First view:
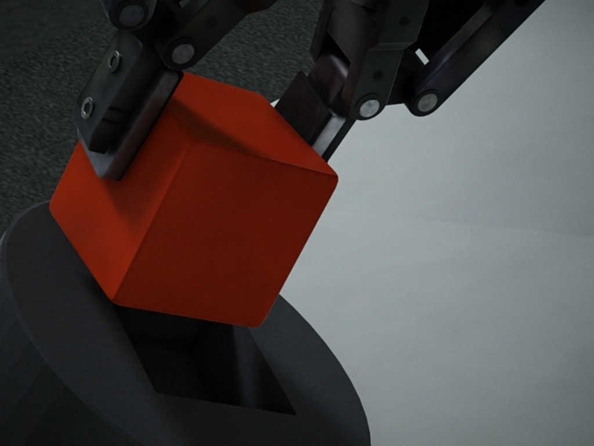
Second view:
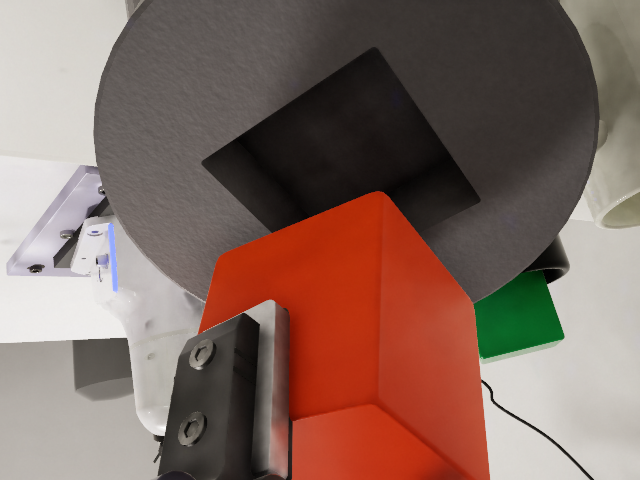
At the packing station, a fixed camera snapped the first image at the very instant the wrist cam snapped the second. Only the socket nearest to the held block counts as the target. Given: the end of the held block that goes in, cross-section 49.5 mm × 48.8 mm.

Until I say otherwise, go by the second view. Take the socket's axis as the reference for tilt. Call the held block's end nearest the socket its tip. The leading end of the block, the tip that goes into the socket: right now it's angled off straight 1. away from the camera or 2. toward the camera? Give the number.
2
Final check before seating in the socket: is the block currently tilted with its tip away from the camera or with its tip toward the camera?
It is tilted with its tip 7° toward the camera.
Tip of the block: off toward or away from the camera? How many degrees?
Toward, 7°
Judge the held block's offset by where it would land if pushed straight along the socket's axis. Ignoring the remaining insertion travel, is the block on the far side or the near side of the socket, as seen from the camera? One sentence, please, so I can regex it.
It is on the far side.
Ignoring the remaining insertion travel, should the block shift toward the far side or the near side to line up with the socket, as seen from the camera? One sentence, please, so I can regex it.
It should shift toward the near side.
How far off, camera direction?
21.9 mm too far from the camera.
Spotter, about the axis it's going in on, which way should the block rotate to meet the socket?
Counterclockwise
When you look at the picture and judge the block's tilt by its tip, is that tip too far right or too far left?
The tip is too far right.
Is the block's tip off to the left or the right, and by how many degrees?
The right, 5°
